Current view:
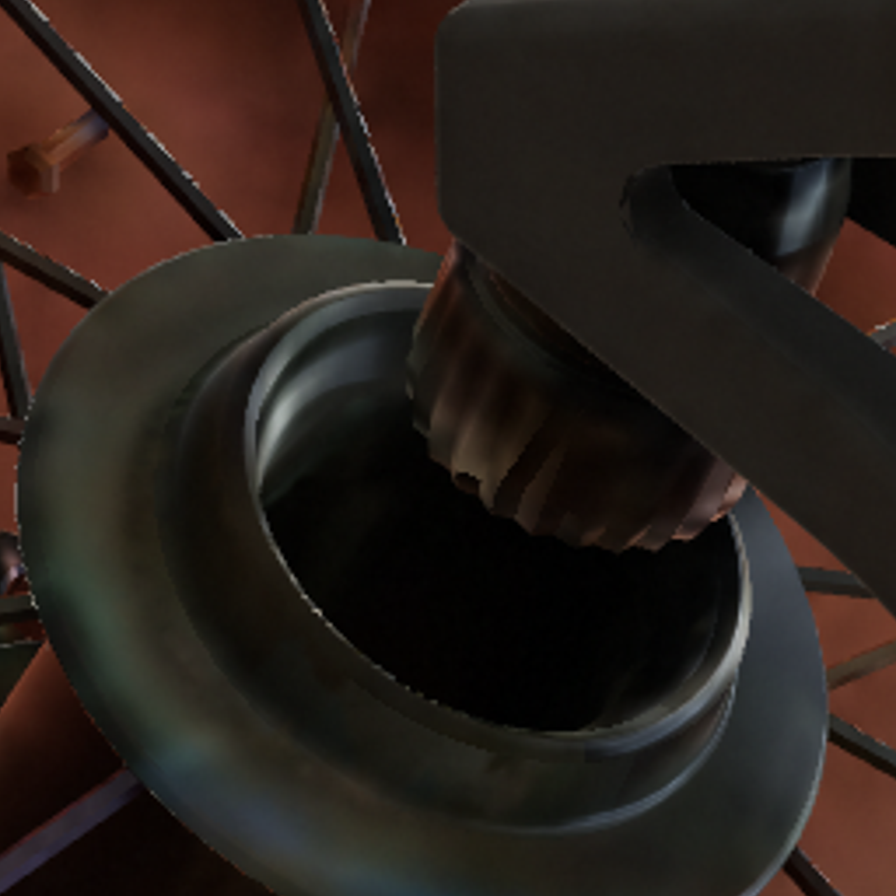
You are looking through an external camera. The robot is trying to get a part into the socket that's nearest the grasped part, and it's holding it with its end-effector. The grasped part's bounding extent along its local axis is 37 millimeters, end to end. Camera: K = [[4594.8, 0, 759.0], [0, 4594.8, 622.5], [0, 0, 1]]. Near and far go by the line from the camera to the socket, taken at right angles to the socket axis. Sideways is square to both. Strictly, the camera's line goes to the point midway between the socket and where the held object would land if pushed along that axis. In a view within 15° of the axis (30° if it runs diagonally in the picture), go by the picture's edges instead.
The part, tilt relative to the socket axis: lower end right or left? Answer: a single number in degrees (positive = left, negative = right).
-11
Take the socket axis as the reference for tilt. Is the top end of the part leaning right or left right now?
Left
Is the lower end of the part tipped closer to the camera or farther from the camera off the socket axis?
closer
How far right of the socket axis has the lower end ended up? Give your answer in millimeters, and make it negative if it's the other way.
1.1
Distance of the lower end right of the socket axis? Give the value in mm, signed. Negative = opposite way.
1.1
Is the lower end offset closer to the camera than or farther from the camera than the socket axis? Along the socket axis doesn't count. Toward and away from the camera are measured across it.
farther
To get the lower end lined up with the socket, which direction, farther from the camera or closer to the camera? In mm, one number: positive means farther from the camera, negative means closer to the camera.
-3.1
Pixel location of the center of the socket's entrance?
[496, 508]
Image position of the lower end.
[569, 438]
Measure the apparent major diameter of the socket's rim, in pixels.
522 px
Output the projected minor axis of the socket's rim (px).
366 px
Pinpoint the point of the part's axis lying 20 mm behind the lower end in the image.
[665, 209]
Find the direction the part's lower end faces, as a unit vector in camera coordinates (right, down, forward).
[-0.32, 0.69, 0.65]
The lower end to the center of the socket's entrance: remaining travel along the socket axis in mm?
6.1 mm
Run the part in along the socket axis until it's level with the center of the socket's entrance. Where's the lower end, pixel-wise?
[529, 491]
